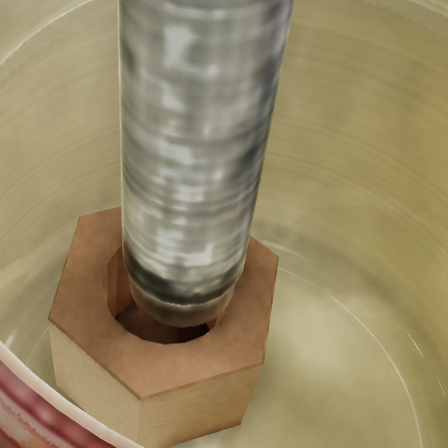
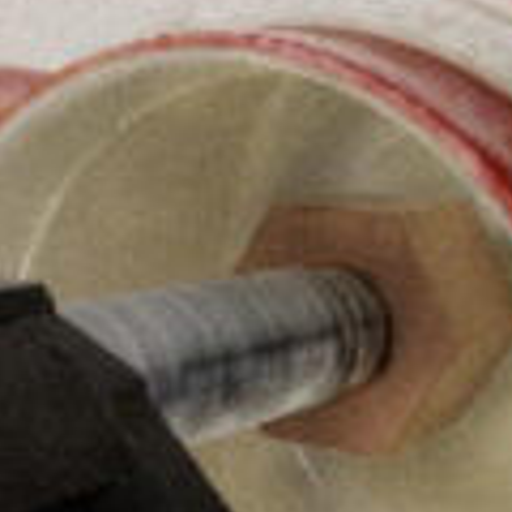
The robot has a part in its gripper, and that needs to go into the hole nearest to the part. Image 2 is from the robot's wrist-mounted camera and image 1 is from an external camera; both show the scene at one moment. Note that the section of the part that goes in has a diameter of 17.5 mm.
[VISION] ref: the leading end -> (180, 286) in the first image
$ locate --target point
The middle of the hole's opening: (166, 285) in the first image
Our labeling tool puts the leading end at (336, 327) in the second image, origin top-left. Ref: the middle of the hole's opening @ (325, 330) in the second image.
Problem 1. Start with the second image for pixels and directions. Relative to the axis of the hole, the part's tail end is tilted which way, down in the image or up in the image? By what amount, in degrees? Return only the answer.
up, 2°
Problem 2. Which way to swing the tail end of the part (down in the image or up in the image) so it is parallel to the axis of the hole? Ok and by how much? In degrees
down, 2°
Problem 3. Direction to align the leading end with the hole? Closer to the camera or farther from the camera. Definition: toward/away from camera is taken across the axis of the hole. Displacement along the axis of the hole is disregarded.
farther
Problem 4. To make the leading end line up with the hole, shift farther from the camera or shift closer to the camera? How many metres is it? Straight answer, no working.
farther, 0.0022 m
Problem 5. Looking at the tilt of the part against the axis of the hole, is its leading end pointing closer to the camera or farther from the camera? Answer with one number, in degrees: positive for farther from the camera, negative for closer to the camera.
-2
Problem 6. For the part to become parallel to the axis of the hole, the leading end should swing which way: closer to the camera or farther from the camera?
farther
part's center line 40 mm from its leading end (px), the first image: (196, 102)
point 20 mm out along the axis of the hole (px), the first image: (175, 212)
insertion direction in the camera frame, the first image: [-0.04, 0.56, 0.83]
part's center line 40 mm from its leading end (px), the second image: (155, 369)
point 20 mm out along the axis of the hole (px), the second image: (251, 354)
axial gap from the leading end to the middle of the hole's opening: 0.0009 m
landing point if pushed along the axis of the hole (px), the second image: (339, 326)
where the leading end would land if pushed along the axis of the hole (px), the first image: (180, 289)
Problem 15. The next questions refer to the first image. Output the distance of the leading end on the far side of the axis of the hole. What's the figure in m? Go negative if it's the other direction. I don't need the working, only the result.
-0.0005
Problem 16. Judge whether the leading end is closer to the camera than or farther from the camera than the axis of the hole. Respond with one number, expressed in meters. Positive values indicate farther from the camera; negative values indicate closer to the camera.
-0.0005
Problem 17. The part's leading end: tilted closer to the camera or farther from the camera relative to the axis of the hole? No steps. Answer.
closer
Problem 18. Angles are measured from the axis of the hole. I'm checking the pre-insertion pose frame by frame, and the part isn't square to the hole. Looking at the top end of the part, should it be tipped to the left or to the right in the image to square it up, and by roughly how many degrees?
To the right, about 2°
